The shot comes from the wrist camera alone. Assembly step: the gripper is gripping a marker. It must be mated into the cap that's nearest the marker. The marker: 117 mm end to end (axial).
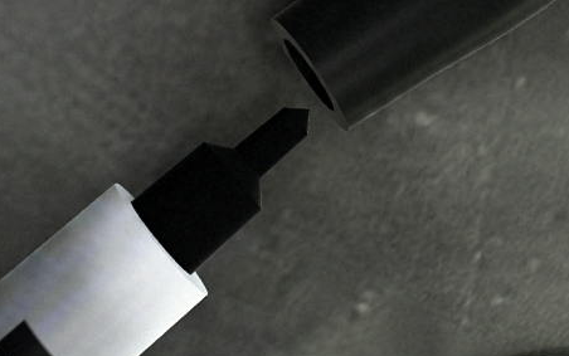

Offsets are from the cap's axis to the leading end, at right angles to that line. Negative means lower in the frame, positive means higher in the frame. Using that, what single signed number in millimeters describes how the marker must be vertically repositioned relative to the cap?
+3.4 mm
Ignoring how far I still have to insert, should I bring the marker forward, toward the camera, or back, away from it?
I should bring it back.
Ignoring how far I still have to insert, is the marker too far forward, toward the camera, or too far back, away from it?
It's too far forward.
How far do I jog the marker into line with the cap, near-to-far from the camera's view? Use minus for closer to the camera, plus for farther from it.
+10.0 mm
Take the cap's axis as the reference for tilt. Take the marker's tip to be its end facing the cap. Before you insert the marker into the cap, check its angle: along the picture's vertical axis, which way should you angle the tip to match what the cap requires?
Down
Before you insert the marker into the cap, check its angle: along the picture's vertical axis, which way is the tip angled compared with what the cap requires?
Up
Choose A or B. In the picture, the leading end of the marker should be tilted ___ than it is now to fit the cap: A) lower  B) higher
A
